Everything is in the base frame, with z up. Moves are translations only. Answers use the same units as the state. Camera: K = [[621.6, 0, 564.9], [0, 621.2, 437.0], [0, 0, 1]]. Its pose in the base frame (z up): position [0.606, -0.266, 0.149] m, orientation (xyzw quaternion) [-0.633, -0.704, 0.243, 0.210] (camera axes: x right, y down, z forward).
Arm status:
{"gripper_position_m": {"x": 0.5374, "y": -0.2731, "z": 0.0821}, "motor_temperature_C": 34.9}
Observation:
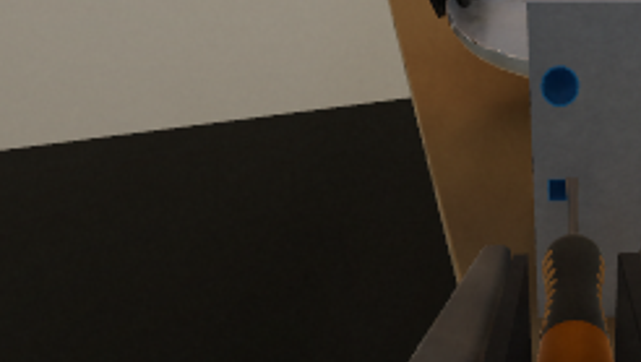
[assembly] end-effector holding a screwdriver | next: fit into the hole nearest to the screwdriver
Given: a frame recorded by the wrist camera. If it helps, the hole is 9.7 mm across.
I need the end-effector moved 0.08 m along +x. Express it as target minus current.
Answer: {"x": 0.0800, "y": 0.0000, "z": 0.0000}
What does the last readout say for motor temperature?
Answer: 34.9 C
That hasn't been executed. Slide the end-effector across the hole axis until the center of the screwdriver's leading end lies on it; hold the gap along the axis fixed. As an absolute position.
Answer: {"x": 0.5377, "y": -0.2755, "z": 0.0902}
